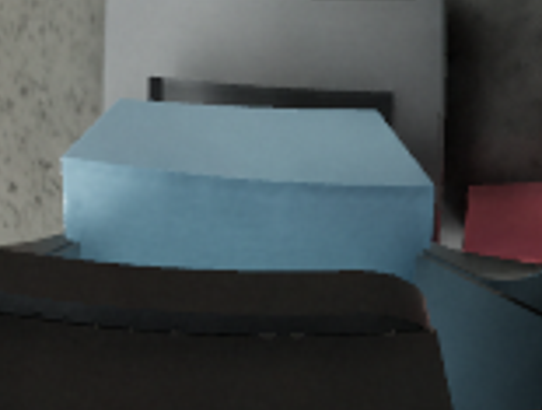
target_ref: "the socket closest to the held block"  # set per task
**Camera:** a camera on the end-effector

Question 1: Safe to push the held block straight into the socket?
Not yet. Swing the held block's back end 16° to the left, pivoting on its leading end. Then push it straight in.

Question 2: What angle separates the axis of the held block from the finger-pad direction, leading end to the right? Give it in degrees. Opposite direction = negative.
1
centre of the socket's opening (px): (263, 201)
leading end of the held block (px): (243, 222)
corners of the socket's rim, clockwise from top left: (149, 76), (394, 89), (385, 320), (147, 290)
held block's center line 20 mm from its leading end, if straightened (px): (216, 248)
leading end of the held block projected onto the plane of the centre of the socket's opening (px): (265, 201)
